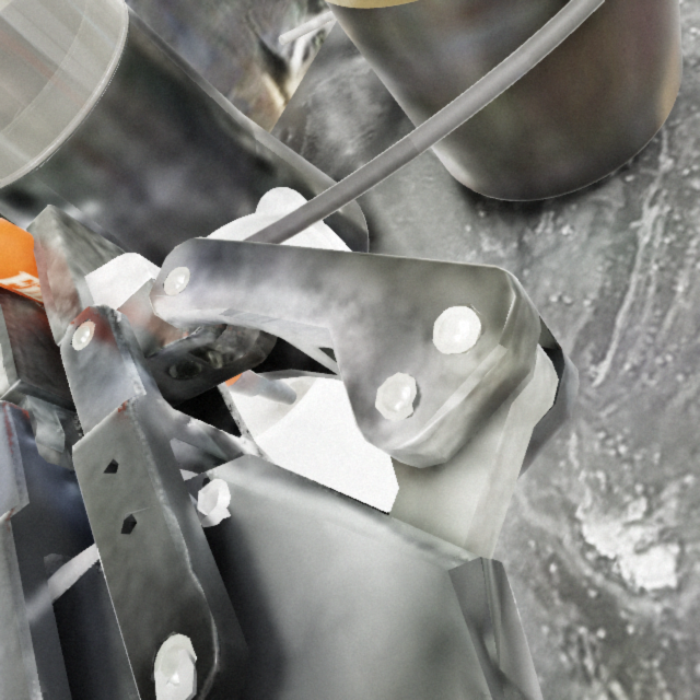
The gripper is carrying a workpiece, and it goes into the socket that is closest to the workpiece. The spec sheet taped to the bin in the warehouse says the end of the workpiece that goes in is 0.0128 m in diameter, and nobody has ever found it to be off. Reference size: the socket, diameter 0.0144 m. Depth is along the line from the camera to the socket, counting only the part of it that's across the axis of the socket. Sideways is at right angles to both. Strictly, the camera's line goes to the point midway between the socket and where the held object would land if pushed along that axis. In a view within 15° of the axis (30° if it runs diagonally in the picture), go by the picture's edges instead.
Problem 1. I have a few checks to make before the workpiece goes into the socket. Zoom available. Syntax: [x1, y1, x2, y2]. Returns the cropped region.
[210, 340, 340, 470]
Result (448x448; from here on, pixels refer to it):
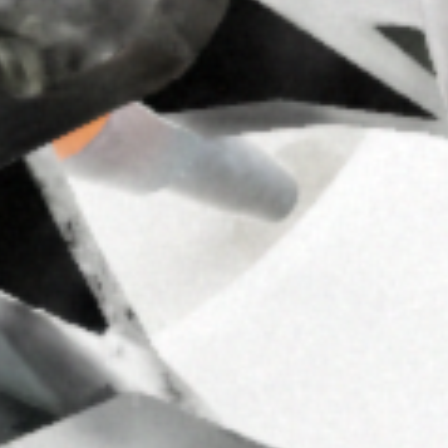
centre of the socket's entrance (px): (296, 209)
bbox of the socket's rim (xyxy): [233, 138, 361, 282]
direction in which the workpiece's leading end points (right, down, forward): [0.46, 0.32, 0.83]
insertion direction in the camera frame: [0.49, 0.40, 0.78]
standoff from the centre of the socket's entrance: 1.2 mm
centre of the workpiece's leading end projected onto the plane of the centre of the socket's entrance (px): (295, 207)
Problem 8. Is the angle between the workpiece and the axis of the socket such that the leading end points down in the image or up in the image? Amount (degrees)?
3.2 deg up
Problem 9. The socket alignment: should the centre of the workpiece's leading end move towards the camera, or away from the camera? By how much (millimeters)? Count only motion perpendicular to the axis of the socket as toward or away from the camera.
0.3 mm towards
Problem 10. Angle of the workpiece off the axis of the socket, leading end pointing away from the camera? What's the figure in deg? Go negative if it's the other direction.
4.7
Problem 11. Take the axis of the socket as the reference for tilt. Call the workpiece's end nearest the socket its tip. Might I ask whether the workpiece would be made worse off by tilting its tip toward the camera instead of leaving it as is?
No
